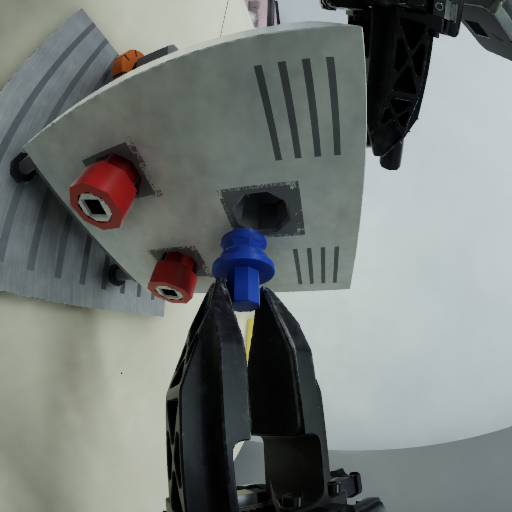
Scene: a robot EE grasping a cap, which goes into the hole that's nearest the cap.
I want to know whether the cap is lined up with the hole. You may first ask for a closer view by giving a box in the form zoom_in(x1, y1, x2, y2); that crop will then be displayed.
zoom_in(140, 160, 310, 330)
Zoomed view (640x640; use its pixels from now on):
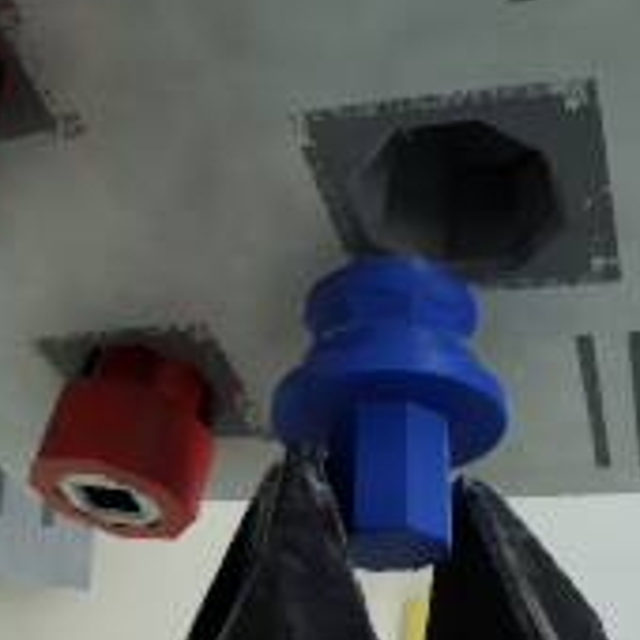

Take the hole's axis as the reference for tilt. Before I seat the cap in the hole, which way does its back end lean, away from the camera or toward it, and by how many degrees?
Away from the camera, by 4.2 degrees.

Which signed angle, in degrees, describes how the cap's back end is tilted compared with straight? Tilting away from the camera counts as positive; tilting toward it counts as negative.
+4.2°

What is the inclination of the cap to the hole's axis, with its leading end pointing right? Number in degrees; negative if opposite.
-7.3

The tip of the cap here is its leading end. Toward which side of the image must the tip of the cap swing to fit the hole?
Right

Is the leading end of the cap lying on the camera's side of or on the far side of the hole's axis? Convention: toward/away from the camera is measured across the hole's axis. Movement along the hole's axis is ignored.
far side

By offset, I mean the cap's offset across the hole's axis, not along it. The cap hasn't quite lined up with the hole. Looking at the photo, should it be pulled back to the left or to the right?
It should be pulled back to the right.

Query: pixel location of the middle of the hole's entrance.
(458, 199)

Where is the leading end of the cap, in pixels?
(390, 297)

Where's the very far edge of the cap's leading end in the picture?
(384, 341)

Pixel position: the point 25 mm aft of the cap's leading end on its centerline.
(389, 522)

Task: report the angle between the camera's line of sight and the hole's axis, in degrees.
44.0°

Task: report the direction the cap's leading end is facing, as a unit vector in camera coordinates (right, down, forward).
[-0.02, -0.85, 0.52]

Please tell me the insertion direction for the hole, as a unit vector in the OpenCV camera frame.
[0.10, -0.80, 0.59]

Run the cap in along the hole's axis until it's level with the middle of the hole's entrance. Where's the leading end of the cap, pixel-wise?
(395, 265)

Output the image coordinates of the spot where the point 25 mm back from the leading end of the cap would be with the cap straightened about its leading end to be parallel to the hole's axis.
(355, 510)
